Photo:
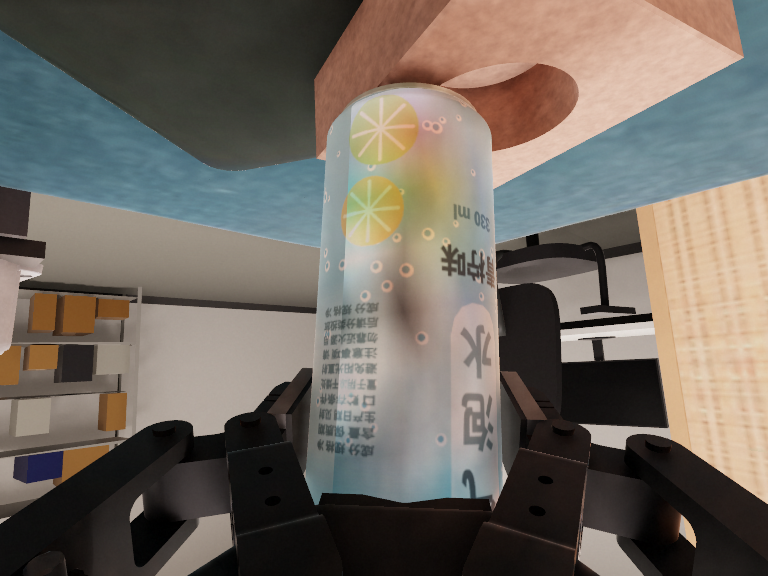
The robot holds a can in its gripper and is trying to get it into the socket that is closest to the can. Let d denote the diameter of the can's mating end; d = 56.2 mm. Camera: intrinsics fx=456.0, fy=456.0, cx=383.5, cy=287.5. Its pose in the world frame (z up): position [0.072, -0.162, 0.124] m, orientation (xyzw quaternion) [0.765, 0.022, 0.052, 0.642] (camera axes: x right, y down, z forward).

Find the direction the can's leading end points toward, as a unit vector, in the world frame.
[0.09, -0.05, -0.99]

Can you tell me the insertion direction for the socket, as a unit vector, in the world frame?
[0.00, 0.00, -1.00]

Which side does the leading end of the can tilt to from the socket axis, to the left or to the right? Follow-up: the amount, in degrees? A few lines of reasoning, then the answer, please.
Leading end at (408, 127)
50 mm back along its center line: (405, 266)
If it were straight, that would be at (417, 268)
The difference has a component of 10.9 px to the left
At about 3.07 px/mm, that's 10.9 / 3.07 = 3.6 mm
Its tail end leans asin(3.6 / 50) = 4° that way, so its leading end points to the right
=> 4° right

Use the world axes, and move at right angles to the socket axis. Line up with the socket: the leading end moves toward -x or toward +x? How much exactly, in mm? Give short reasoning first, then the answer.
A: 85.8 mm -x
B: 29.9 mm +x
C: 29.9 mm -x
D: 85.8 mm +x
Move to the right ≈ 28.8 mm, along [0.96, 0.28, 0.00]
Move away from the viewer ≈ 7.9 mm, along [0.28, -0.96, 0.00]
x: 28.8 × 0.96 + 7.9 × 0.28 = 29.9 mm
=> B

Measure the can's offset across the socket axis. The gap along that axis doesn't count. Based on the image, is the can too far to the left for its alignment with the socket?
Yes

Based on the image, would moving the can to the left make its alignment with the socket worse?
Yes

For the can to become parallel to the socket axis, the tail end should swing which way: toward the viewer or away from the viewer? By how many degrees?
4° away

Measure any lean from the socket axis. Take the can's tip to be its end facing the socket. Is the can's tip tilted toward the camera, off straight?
No.

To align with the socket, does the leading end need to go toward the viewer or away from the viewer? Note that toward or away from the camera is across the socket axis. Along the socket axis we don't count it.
away

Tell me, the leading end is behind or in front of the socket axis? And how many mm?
7.9 mm in front

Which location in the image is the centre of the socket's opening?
(491, 115)

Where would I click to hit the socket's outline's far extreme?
(488, 152)

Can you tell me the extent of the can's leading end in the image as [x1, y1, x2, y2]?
[338, 80, 480, 162]

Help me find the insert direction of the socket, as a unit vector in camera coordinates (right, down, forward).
[-0.05, -0.98, 0.17]

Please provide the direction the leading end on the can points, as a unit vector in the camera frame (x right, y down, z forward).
[0.03, -0.97, 0.23]

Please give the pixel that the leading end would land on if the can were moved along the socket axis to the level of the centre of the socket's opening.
(407, 116)
